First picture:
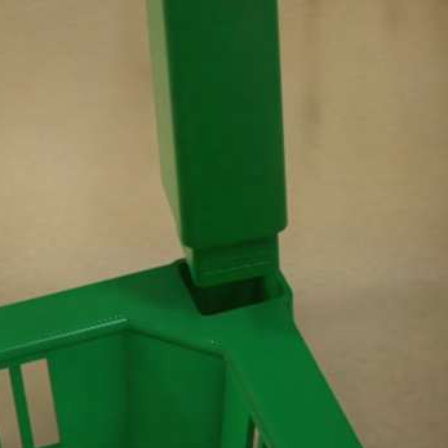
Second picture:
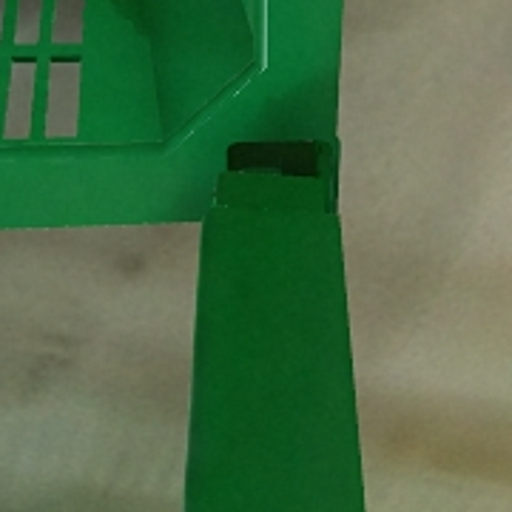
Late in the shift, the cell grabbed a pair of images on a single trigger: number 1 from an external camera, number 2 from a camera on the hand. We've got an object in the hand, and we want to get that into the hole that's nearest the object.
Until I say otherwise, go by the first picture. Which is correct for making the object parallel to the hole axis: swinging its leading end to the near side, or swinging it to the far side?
near side
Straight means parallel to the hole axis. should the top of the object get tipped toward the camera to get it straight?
no
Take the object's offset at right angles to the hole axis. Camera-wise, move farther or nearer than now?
Farther
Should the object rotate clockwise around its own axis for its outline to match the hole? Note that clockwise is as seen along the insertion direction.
no
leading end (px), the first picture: (228, 252)
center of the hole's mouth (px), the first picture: (230, 279)
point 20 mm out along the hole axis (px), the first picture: (223, 193)
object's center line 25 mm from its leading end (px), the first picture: (221, 146)
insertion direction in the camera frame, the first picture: [0.10, 0.76, 0.64]
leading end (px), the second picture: (265, 216)
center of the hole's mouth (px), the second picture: (279, 185)
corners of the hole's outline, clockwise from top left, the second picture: (226, 143), (332, 140), (328, 223), (228, 227)
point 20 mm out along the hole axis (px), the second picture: (290, 266)
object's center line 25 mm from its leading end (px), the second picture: (266, 327)
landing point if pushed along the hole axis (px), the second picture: (261, 182)
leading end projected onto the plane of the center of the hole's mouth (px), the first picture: (231, 289)
